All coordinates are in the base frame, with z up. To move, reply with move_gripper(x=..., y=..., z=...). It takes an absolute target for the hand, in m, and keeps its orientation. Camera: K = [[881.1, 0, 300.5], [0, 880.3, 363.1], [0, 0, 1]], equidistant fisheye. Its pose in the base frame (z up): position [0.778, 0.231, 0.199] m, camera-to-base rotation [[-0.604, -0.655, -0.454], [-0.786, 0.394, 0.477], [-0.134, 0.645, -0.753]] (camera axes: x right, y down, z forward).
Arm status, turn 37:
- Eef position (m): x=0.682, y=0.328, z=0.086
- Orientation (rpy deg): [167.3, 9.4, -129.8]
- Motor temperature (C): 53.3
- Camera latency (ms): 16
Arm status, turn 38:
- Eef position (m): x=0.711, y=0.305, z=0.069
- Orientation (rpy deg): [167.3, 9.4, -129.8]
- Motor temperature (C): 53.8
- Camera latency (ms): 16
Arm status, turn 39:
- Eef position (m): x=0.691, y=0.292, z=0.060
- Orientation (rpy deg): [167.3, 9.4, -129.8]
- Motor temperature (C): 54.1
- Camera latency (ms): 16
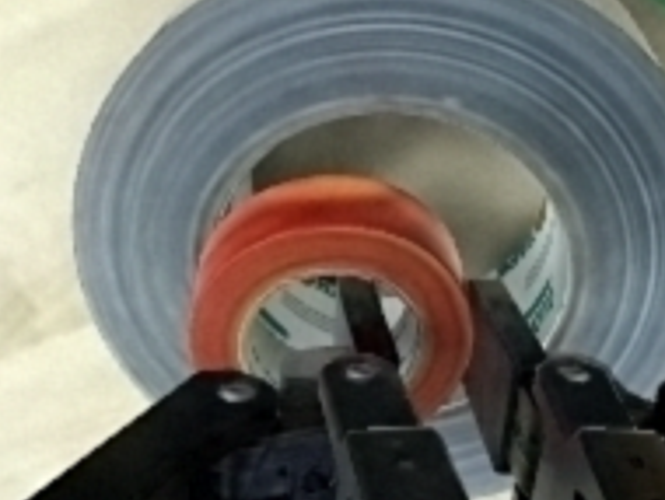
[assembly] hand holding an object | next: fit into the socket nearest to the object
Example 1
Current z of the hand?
0.060

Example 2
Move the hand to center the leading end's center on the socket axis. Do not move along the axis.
move_gripper(x=0.684, y=0.283, z=0.060)

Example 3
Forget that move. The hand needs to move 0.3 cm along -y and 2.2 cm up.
move_gripper(x=0.691, y=0.289, z=0.082)

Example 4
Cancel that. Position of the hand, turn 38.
x=0.711, y=0.305, z=0.069
